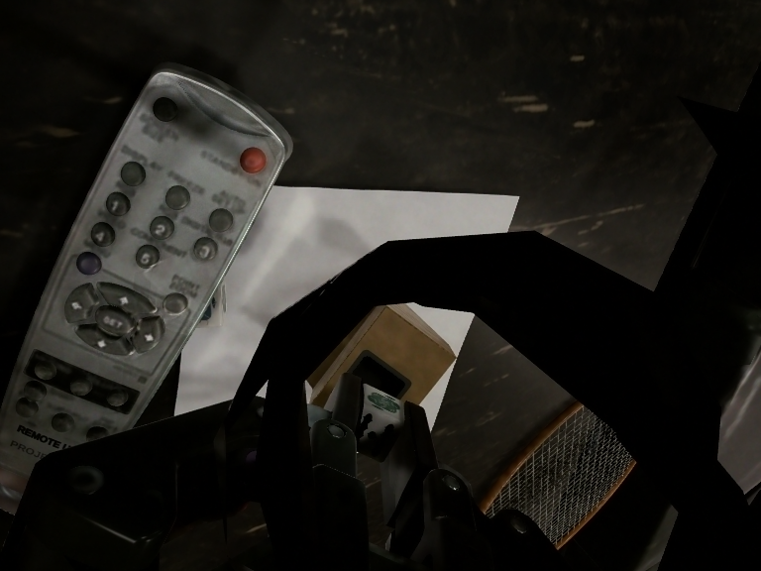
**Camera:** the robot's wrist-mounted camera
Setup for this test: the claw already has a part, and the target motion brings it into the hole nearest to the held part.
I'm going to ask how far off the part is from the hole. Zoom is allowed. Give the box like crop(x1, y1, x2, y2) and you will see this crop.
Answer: crop(300, 330, 470, 500)
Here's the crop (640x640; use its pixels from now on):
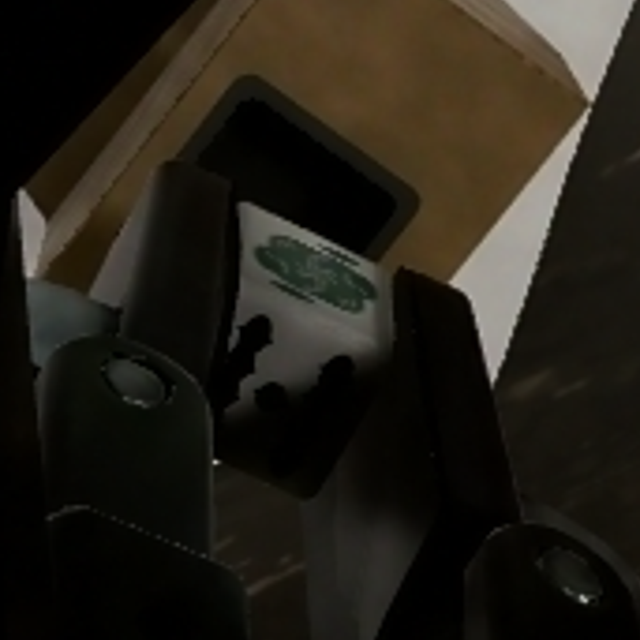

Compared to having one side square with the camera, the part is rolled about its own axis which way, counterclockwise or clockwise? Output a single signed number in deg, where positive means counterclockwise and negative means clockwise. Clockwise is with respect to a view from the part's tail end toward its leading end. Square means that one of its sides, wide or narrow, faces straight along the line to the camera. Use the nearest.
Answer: -28

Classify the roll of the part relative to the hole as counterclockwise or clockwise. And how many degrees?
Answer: counterclockwise, 9°

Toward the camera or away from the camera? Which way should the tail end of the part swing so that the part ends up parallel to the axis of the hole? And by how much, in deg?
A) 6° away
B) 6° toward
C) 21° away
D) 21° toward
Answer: B

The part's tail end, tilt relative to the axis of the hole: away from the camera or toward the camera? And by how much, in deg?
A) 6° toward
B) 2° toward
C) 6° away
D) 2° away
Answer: C

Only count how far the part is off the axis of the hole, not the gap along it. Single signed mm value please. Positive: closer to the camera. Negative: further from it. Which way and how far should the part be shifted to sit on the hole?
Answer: -1.6

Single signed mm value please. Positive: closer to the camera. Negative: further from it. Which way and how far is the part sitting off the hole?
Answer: 1.6

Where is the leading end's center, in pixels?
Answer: (275, 302)

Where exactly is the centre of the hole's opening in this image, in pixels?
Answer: (267, 222)

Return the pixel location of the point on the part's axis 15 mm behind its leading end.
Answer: (275, 389)

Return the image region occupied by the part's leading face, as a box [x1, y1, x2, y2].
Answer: [154, 192, 395, 409]

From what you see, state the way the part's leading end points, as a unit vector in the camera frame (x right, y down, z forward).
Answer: [-0.01, -0.27, 0.96]

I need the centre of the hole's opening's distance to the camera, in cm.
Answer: 21.9 cm

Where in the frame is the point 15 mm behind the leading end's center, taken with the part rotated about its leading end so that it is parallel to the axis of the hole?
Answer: (278, 370)

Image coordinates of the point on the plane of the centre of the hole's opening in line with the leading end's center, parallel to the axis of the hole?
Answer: (269, 207)

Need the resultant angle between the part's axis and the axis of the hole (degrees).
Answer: 7°
